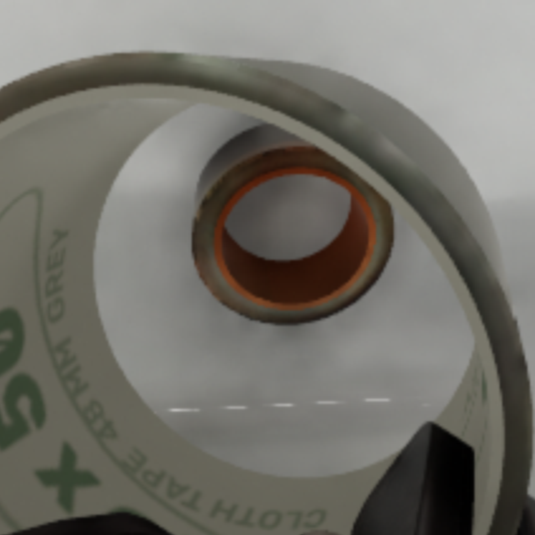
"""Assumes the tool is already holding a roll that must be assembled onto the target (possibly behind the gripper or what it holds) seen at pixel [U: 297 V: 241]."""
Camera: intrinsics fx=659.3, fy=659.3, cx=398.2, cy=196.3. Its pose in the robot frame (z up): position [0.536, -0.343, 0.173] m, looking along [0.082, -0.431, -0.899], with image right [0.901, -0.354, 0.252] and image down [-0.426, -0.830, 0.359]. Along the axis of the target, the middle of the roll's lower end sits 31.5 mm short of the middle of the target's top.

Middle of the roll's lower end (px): (282, 293)
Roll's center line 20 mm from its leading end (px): (249, 334)
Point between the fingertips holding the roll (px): (450, 508)
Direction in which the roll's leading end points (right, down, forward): [0.09, -0.18, 0.98]
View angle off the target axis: 25.8 degrees
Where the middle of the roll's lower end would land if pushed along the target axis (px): (269, 227)
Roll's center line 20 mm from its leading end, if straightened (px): (293, 353)
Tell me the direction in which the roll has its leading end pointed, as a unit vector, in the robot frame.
[0.24, -0.30, -0.92]
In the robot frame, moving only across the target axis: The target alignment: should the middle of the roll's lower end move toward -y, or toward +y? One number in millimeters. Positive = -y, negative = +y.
6.2
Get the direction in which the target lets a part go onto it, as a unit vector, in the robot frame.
[0.00, 0.00, -1.00]
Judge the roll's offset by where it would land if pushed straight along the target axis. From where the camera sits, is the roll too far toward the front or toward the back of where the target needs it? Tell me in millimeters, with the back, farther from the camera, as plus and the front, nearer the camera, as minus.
-5.0 mm
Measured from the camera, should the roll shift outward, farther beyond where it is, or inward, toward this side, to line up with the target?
Outward
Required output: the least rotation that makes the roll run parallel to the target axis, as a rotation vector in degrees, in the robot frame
[18, 14, 0]
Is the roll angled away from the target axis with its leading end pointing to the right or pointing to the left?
Right
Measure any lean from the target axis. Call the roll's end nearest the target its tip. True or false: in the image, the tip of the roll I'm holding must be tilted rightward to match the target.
False
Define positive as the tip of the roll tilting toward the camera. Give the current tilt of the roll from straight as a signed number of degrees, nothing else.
-14.6
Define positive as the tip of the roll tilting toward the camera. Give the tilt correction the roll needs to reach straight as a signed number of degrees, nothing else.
14.6
